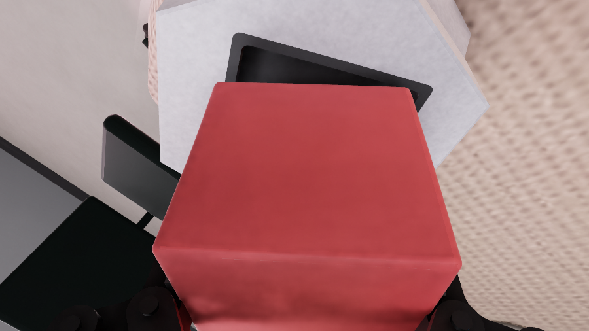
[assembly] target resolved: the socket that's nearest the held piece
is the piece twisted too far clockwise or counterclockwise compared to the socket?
counterclockwise
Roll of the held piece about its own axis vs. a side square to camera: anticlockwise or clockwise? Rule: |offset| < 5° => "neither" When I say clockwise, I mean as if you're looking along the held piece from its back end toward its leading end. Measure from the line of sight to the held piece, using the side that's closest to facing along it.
neither
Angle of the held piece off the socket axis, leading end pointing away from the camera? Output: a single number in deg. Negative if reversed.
1.0
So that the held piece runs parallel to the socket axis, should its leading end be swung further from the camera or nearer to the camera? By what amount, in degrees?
nearer, 1.0°
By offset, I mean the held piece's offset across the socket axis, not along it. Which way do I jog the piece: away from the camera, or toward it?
away
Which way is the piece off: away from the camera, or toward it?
toward
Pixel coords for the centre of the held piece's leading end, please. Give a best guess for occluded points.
(307, 155)
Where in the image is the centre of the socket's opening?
(307, 137)
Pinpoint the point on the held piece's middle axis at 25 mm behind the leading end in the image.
(305, 199)
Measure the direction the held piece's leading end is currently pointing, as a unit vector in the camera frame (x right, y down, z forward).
[0.05, -0.75, 0.66]
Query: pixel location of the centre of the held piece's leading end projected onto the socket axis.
(306, 165)
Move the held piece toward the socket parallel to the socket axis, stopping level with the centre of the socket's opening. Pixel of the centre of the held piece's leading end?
(307, 127)
